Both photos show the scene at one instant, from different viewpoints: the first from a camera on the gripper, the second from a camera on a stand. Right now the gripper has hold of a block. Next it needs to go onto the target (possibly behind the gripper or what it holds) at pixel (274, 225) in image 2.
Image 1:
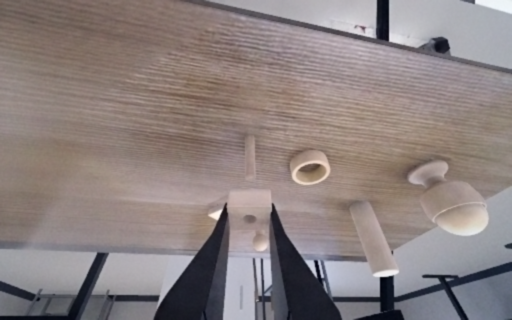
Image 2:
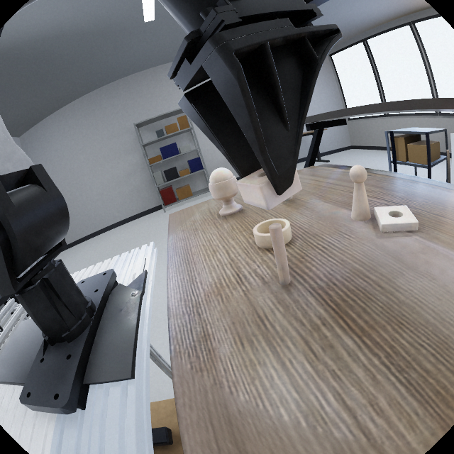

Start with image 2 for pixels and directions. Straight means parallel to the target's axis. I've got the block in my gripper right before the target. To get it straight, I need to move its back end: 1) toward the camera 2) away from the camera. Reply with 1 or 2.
2
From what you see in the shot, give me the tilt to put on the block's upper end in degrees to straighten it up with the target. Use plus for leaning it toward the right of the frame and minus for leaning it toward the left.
6°
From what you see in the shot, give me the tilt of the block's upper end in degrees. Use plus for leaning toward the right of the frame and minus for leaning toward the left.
-6°
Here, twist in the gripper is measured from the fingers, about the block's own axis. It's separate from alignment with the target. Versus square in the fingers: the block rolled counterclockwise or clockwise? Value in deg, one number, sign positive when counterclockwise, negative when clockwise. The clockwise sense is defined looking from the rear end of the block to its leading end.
0
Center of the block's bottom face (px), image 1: [249, 201]
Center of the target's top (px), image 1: [250, 178]
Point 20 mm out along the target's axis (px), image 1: [250, 199]
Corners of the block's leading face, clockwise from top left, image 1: [228, 188], [270, 188], [268, 213], [230, 213]
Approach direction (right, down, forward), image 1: [-0.03, -0.73, 0.68]
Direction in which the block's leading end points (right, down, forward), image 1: [-0.02, -0.64, 0.77]
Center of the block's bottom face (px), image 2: [272, 196]
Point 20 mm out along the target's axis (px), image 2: [268, 197]
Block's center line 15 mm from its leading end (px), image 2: [264, 174]
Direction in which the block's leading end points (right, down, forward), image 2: [0.38, 0.83, 0.41]
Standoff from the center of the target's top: 21 mm
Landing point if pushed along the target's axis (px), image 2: [278, 224]
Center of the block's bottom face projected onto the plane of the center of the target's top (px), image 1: [249, 179]
